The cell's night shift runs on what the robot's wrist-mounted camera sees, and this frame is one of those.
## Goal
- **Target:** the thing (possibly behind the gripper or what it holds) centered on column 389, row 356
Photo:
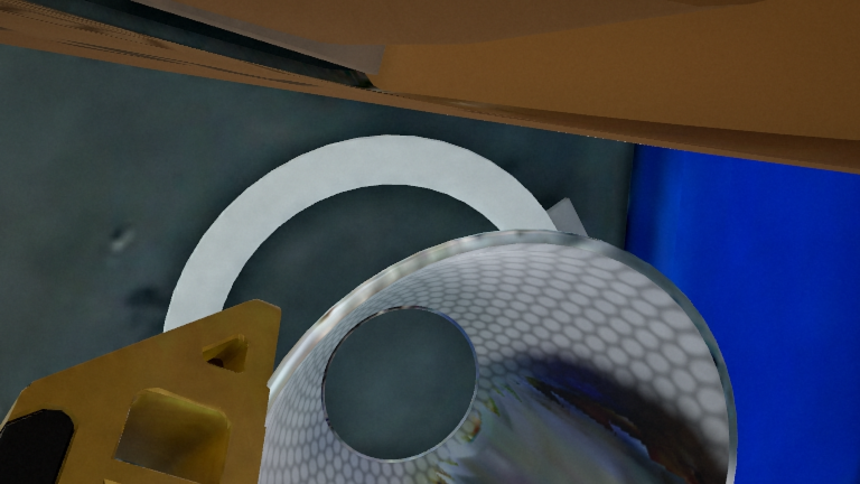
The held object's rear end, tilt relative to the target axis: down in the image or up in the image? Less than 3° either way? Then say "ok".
ok

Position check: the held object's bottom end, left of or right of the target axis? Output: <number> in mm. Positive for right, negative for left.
-3.7

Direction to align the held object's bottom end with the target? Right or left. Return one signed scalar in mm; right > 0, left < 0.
3.7

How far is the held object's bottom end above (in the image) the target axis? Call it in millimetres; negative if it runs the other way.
1.3

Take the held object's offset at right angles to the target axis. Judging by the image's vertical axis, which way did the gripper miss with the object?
Up

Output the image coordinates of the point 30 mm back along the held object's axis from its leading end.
[464, 456]

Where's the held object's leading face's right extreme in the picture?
[486, 374]

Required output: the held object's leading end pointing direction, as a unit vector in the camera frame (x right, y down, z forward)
[-0.34, -0.21, 0.92]

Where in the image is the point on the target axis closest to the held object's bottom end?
[421, 389]

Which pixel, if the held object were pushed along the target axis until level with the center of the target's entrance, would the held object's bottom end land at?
[372, 352]
